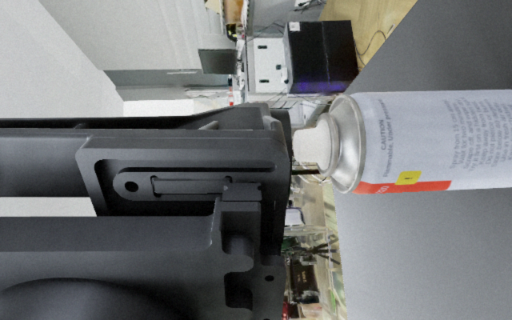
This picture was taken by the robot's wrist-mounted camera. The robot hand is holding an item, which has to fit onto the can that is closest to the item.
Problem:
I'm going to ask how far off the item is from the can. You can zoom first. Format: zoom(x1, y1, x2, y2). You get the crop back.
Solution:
zoom(220, 80, 360, 220)
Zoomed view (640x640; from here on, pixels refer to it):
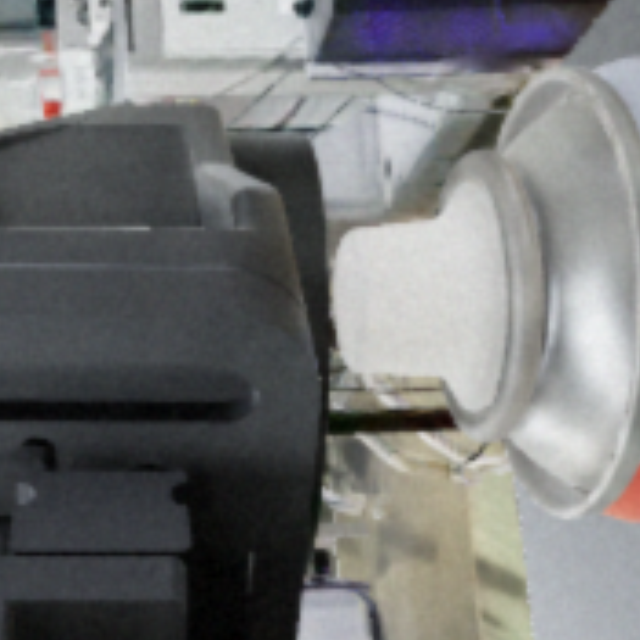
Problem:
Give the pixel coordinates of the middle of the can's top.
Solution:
(346, 302)
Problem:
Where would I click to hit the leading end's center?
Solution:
(298, 358)
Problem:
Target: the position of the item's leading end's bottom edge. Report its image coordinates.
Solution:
(295, 580)
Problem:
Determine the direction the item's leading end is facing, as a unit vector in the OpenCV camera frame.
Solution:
[1.00, 0.01, 0.02]
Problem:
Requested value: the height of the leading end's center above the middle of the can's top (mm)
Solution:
4.3 mm
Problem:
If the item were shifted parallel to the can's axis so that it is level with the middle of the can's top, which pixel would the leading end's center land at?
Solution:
(334, 357)
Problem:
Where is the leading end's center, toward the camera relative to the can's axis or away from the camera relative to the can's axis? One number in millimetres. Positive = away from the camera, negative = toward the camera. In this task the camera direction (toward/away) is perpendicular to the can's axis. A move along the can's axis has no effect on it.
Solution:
+7.6
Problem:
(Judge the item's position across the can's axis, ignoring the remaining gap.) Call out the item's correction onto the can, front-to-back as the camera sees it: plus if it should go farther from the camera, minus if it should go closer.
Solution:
-7.6 mm
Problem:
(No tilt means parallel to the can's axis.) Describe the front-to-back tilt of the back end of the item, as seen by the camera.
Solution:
Leaning away from the camera
